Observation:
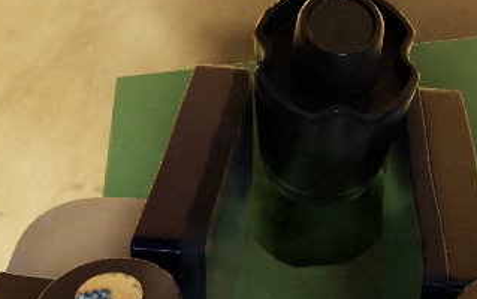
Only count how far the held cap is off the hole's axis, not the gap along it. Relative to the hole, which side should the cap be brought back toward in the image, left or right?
Left
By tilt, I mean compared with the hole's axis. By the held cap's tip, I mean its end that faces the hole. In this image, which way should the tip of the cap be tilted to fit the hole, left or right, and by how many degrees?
Right, 12.2 degrees
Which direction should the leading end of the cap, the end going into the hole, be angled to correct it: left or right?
right
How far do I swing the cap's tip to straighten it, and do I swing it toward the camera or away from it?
4.5°, toward the camera
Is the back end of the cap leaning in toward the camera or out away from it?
toward
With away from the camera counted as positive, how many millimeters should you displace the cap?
0.7 mm
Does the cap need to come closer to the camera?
No.
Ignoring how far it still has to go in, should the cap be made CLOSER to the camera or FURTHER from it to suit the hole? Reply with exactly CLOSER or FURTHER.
FURTHER
